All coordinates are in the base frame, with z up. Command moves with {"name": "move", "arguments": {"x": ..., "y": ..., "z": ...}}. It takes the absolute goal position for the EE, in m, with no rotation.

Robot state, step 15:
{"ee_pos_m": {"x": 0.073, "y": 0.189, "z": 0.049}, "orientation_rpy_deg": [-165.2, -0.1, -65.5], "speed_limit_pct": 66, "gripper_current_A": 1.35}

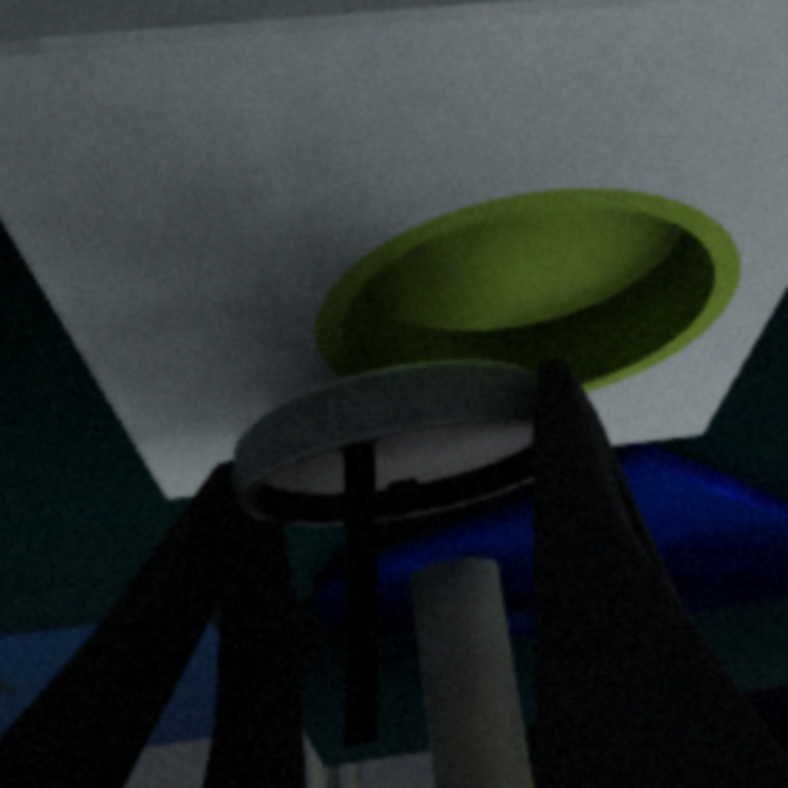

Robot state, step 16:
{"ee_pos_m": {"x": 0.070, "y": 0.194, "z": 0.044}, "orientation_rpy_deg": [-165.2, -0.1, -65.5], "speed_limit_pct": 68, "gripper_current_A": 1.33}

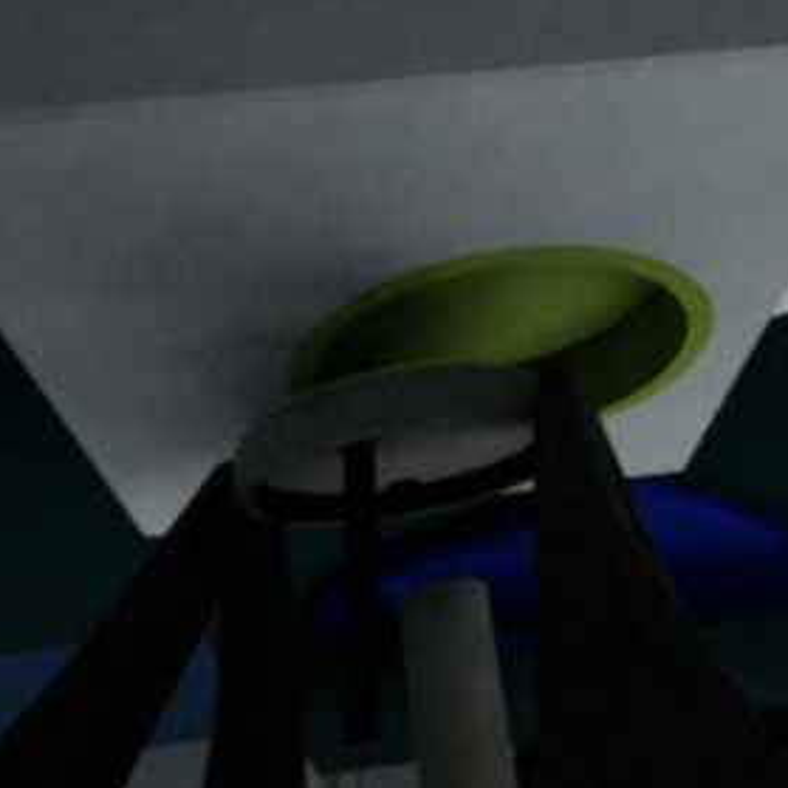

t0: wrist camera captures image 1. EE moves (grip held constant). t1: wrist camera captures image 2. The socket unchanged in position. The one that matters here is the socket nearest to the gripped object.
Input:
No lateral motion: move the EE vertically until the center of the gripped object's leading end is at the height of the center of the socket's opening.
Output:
{"name": "move", "arguments": {"x": 0.070, "y": 0.194, "z": 0.039}}
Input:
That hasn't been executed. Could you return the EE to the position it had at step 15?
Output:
{"name": "move", "arguments": {"x": 0.073, "y": 0.189, "z": 0.049}}
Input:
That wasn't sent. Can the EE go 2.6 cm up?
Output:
{"name": "move", "arguments": {"x": 0.070, "y": 0.194, "z": 0.070}}
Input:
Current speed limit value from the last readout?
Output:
68%
